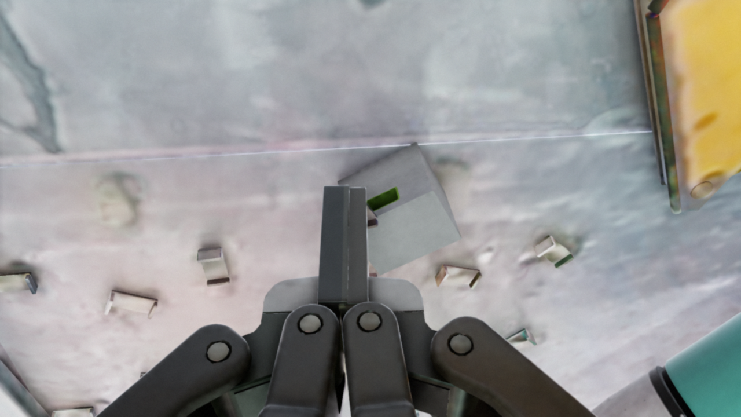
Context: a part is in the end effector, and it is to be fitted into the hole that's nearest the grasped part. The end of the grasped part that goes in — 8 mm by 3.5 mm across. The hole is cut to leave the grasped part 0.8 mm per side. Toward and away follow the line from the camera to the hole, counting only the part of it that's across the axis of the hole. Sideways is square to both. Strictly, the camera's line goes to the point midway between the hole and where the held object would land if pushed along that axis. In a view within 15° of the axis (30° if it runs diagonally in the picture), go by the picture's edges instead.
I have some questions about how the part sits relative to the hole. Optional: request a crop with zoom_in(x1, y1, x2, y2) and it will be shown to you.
zoom_in(290, 180, 430, 320)
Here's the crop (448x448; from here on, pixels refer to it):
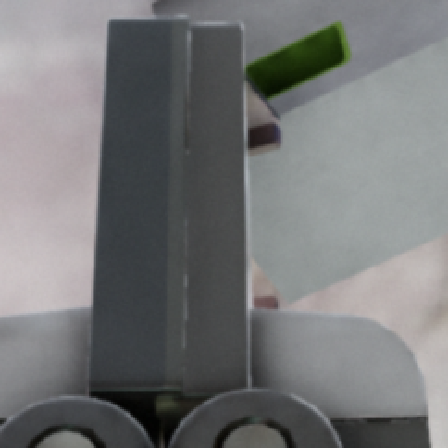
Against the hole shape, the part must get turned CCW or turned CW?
CCW
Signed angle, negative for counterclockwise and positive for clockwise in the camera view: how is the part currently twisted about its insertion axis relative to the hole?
12.8°
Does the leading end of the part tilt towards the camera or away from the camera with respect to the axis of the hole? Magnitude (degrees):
7.6 degrees away
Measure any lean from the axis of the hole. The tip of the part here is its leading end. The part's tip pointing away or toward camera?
away
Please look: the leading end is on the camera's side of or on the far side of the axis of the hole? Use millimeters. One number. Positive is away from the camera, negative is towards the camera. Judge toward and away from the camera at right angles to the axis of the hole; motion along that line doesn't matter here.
-6.6
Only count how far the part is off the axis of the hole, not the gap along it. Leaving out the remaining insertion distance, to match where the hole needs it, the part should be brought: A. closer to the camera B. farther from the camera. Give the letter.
B
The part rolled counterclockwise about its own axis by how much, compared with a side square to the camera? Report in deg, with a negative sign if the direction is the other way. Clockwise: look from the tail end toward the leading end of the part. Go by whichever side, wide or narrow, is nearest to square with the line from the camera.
-32.3
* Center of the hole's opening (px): (295, 64)
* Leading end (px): (241, 142)
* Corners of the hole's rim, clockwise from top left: (245, 67), (336, 24), (346, 60), (253, 104)
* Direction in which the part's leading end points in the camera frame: [0.41, 0.52, 0.75]
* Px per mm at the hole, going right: 10.7
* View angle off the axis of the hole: 48.7 degrees
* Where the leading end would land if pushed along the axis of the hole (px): (250, 154)
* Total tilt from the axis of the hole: 7.8 degrees
